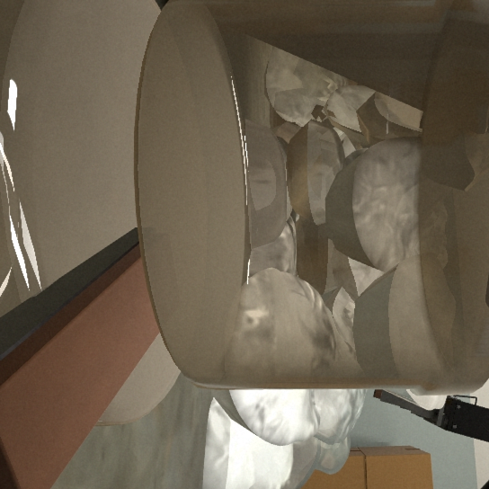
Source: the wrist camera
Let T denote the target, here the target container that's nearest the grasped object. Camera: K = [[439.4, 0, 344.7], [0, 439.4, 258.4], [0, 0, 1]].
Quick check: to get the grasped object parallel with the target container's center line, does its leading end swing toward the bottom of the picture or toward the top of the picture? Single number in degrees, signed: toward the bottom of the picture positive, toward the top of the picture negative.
0
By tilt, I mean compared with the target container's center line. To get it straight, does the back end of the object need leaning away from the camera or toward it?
Away from the camera
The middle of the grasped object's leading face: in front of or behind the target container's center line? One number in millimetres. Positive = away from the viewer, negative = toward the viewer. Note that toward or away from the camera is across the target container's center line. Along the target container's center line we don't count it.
10.0
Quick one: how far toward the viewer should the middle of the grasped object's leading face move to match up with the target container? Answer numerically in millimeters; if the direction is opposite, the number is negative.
10.0
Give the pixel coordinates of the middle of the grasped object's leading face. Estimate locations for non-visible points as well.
(211, 201)
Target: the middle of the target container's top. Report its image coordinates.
(156, 201)
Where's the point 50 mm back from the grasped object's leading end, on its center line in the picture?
(409, 200)
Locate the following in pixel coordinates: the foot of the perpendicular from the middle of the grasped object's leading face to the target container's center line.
(200, 201)
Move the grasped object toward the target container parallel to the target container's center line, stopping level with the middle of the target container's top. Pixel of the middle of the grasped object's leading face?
(170, 201)
